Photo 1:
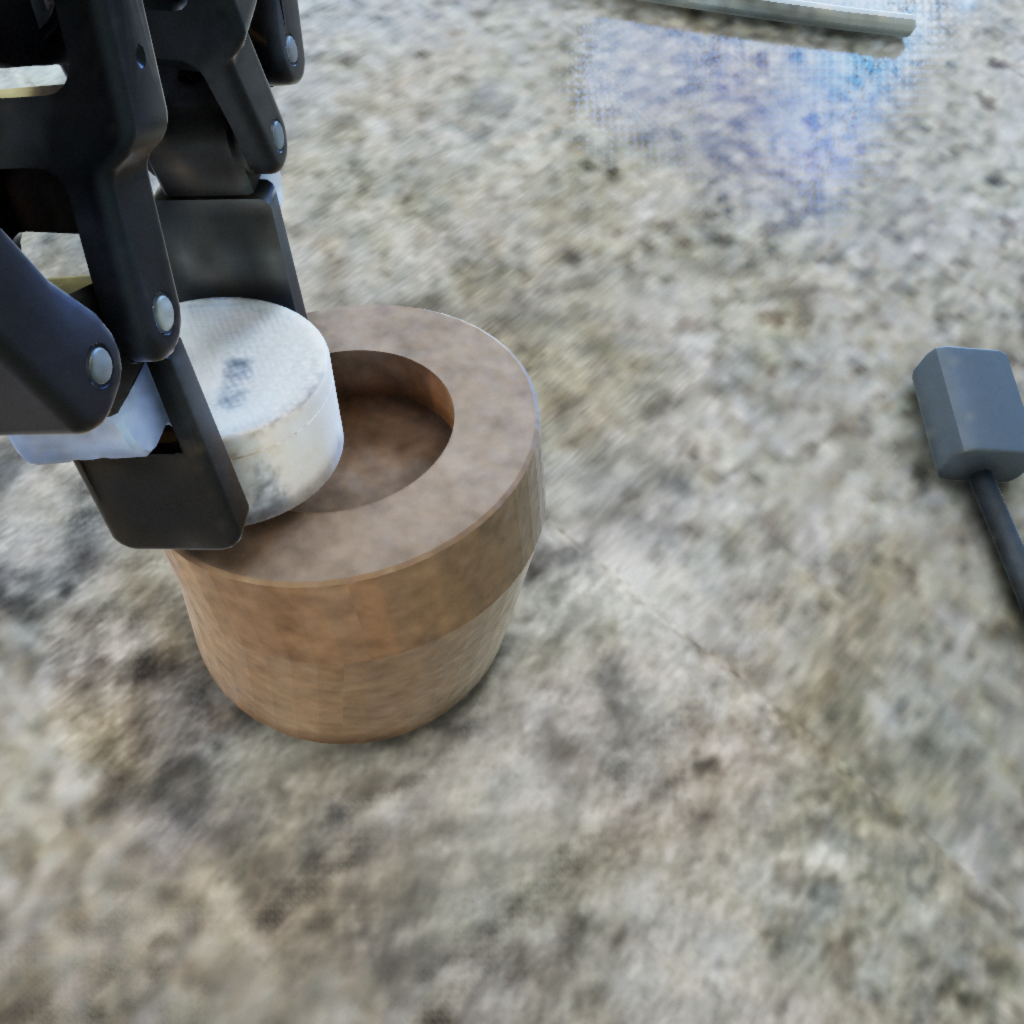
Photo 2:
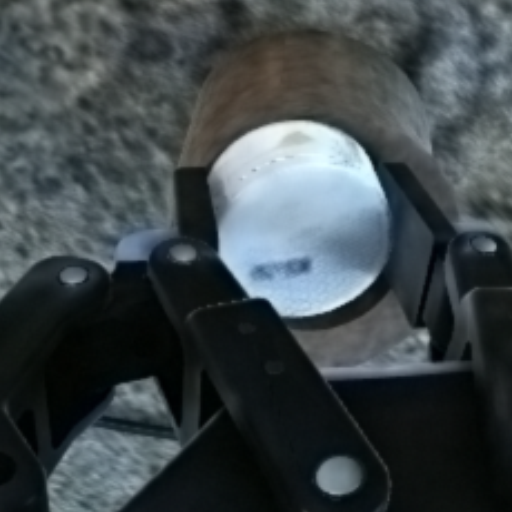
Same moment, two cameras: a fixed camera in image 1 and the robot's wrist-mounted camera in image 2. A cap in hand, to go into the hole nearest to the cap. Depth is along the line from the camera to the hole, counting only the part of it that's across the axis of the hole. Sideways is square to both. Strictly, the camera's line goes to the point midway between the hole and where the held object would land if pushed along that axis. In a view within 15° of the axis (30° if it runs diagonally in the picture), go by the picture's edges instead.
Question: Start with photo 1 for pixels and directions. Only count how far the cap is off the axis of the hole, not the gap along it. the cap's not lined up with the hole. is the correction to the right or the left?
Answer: to the right
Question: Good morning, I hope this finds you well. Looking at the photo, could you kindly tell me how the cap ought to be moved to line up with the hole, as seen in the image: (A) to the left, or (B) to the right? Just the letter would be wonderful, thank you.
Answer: B
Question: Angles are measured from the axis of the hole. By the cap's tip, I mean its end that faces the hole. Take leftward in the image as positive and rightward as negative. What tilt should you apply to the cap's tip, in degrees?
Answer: -6°
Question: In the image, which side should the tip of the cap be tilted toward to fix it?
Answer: Right
